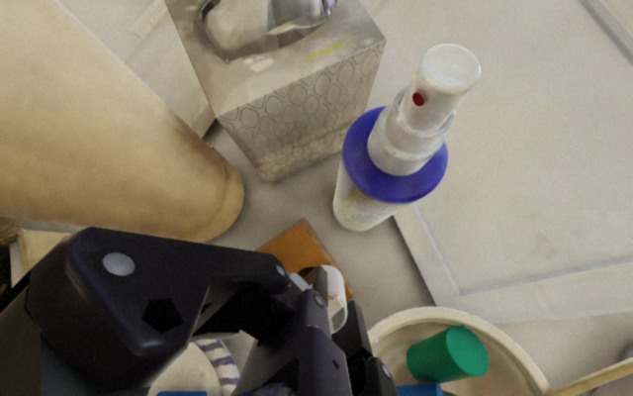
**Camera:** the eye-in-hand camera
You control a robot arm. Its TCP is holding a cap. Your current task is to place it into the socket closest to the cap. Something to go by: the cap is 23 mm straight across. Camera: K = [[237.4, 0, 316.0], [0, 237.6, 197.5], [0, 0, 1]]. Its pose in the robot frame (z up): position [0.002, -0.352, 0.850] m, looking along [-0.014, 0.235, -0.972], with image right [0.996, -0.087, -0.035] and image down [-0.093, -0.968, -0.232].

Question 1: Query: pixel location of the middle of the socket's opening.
[311, 285]
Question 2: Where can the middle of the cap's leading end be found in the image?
[325, 282]
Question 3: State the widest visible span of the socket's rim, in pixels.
37 px
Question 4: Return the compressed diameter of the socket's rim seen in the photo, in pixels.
36 px
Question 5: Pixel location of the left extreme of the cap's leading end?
[307, 282]
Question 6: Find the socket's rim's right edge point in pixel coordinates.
[330, 285]
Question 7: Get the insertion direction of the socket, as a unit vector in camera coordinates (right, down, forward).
[0.01, -0.07, 1.00]
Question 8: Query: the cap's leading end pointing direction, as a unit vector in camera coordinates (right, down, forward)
[0.04, -0.05, 1.00]
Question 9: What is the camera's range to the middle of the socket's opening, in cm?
16.9 cm
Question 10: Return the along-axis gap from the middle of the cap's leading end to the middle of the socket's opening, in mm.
8.2 mm
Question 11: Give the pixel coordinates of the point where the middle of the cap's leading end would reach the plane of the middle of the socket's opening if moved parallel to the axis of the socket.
[325, 277]
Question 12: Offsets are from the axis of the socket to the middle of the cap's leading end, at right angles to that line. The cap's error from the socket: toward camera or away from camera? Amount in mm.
Toward camera, 5.1 mm.
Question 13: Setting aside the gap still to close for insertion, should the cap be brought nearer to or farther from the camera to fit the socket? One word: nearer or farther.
farther
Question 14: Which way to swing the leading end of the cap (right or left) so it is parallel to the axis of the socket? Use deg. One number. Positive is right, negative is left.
-1.6
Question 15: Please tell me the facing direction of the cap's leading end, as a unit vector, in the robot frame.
[0.03, 0.28, -0.96]
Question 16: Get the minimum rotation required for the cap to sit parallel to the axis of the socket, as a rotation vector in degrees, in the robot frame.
[1, 1, 0]
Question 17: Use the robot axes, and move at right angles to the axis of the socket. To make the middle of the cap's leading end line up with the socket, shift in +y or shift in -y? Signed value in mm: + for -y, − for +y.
4.0
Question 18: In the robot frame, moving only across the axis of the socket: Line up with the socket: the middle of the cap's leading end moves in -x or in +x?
-x
